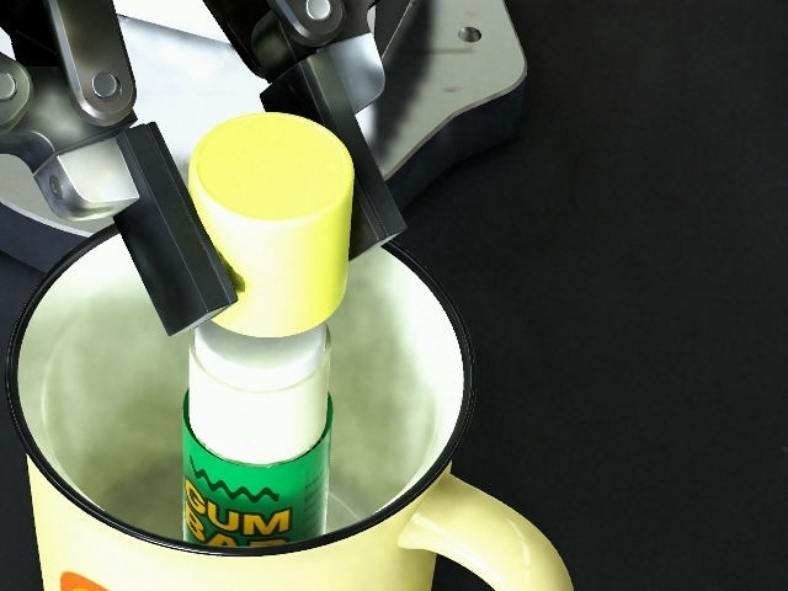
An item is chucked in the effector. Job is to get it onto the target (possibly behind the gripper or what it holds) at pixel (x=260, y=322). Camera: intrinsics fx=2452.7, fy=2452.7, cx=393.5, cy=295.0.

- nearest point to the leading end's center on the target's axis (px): [261, 303]
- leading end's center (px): [266, 278]
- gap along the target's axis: 5.2 mm
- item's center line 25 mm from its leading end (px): [271, 184]
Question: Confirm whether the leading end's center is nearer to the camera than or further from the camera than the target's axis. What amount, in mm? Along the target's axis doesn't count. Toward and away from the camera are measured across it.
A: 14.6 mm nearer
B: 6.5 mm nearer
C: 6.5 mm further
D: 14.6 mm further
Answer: C
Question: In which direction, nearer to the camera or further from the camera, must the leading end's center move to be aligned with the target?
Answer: nearer
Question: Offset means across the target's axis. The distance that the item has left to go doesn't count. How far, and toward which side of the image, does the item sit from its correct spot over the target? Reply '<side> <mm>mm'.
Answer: right 1.0mm
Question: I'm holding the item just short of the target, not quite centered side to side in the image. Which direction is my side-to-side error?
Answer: Rightward.
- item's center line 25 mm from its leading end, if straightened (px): [269, 184]
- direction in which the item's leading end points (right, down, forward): [-0.07, 0.68, 0.73]
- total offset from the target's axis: 6.6 mm
